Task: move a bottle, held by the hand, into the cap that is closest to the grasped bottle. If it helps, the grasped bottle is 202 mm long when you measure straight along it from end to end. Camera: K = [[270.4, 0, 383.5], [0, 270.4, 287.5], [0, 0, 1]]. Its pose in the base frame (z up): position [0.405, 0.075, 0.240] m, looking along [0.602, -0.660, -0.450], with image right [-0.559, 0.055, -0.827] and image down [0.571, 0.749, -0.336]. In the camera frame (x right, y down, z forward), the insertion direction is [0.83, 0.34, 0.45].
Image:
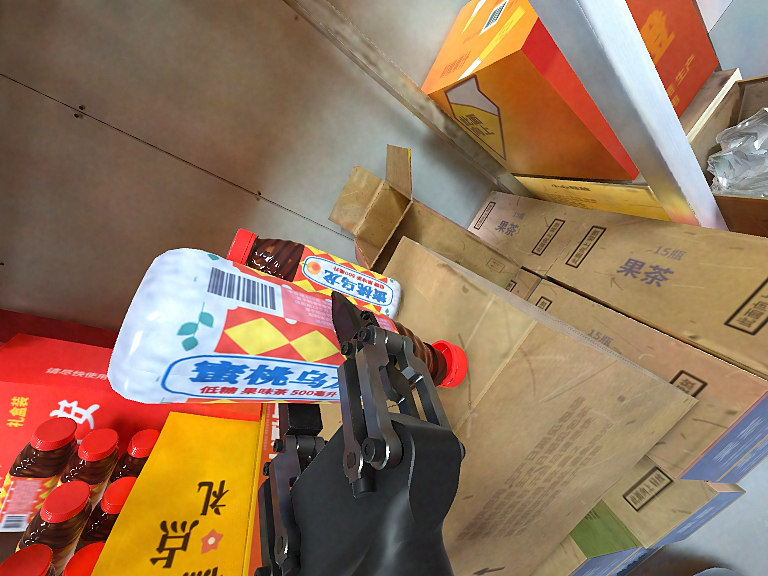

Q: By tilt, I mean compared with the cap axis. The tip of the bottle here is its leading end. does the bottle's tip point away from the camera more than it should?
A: yes
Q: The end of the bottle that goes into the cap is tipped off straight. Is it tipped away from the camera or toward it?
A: away
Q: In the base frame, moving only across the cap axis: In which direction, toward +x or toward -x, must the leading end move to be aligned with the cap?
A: -x
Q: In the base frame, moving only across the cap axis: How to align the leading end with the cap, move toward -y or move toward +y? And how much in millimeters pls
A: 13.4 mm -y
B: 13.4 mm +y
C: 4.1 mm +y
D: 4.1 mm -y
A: D
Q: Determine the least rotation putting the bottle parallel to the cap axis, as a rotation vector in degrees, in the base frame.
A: [8, 6, 0]
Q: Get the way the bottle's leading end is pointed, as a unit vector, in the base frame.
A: [0.11, -0.14, -0.98]
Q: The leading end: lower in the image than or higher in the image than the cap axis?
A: lower
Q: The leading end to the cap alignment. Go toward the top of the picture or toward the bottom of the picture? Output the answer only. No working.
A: up
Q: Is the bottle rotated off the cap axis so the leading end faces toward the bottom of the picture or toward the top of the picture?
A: up
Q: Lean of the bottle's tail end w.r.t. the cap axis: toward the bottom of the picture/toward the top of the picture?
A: down
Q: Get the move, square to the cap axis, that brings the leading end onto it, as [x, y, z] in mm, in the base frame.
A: [-4.4, -4.1, 0.0]
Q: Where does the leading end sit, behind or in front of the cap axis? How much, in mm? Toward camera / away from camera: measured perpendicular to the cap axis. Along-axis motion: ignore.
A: 1.4 mm behind
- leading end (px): x=431, y=367
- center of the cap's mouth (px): x=438, y=362
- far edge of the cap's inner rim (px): x=425, y=359
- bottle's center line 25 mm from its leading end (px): x=411, y=363
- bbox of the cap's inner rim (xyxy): [425, 343, 452, 382]
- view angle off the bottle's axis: 39.5 degrees
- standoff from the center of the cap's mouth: 5.4 mm
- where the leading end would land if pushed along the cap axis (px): x=435, y=368
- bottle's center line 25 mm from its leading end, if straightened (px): x=408, y=361
